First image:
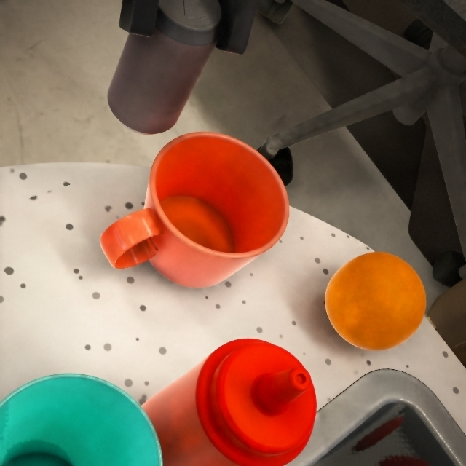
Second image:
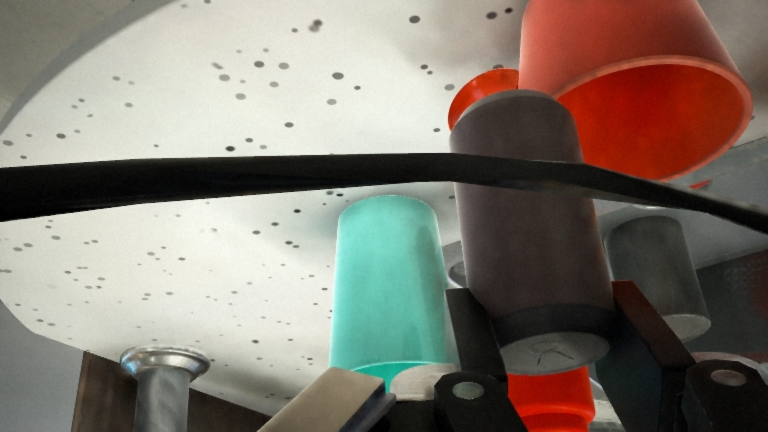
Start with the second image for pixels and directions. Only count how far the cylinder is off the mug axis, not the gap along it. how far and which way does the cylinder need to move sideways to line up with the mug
26.7 mm right
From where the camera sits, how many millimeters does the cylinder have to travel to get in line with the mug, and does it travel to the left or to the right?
26.7 mm, to the right
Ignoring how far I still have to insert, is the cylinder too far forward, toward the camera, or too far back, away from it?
It's too far forward.
